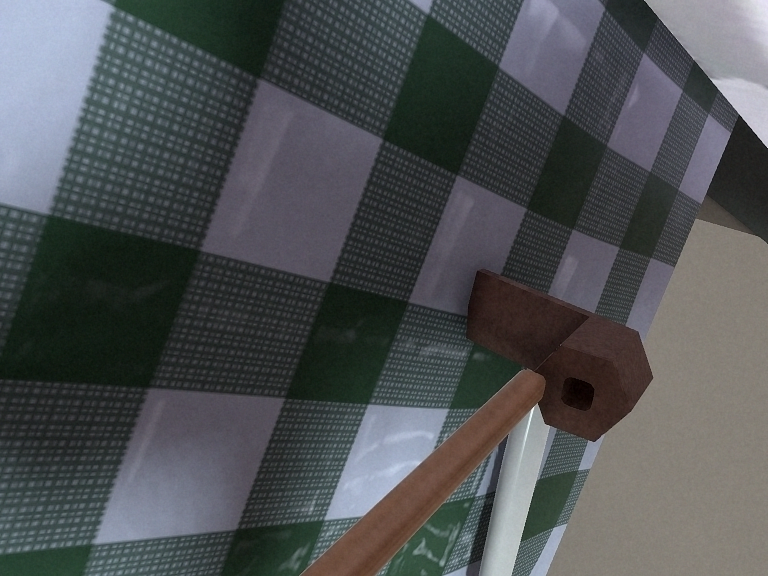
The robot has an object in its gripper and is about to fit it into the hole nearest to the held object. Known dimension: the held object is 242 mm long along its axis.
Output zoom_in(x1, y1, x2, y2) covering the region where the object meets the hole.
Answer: zoom_in(480, 250, 660, 430)
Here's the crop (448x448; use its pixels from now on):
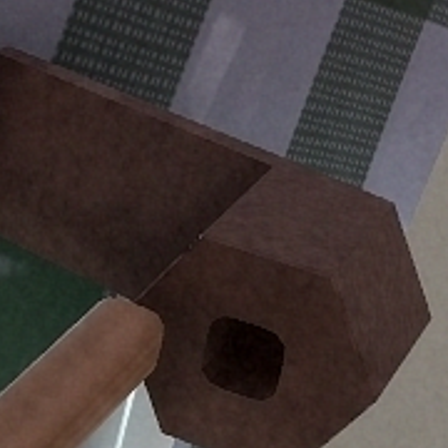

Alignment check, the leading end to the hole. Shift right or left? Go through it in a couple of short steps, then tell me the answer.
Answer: Leading end at (130, 330), hole at (242, 358)
Gap along the axis ≈ 5.6 mm
Pushed straight in, it lands at (154, 307)
Its miss has a component of 92.7 px left
Scale that way ≈ 11.6 px/mm
Offset = 92.7 / 11.6 = 8.0 mm
Answer: right

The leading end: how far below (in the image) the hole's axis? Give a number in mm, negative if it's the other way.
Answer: -2.8

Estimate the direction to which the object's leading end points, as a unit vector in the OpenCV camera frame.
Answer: [0.52, -0.26, 0.81]

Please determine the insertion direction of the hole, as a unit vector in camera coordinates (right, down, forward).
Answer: [0.52, -0.26, 0.81]

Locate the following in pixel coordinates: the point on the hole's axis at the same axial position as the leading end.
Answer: (221, 383)
